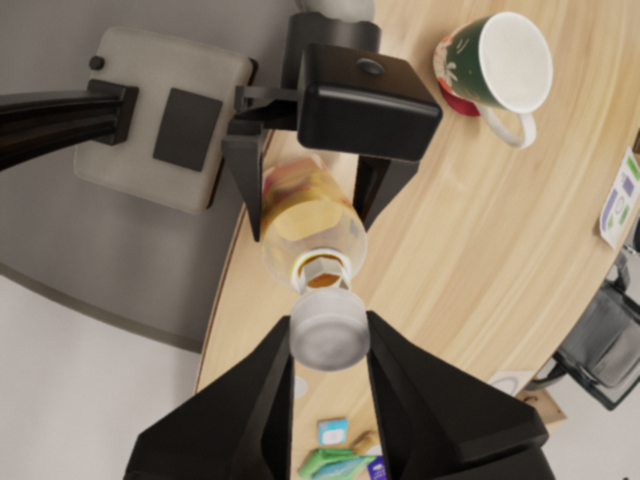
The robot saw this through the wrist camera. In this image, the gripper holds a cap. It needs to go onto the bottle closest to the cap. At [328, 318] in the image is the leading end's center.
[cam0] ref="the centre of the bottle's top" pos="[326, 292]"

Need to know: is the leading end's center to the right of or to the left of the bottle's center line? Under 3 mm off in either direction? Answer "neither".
neither
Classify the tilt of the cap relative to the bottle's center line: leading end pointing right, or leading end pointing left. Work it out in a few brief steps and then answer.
Leading end at [328, 318]
10 mm back along its center line: [329, 336]
If it were straight, that would be at [332, 335]
The difference has a component of 3.2 px left
At about 2.79 px/mm, that's 3.2 / 2.79 = 1.1 mm
Its tail end leans asin(1.1 / 10) = 6° that way, so its leading end points right
=> right
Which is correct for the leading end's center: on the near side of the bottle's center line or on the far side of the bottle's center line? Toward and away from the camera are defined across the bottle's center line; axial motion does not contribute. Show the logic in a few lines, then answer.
Leading end at [328, 318], bottle at [326, 292]
Gap along the axis ≈ 24.7 mm
Pushed straight on, it lands at [319, 283]
Its miss has a component of 9.8 px to the near side
Scale that way ≈ 1.78 px/mm
Offset = 9.8 / 1.78 = 5.5 mm
=> near side
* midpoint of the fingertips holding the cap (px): [328, 325]
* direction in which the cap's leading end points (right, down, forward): [-0.02, -0.42, 0.91]
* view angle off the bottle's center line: 36°
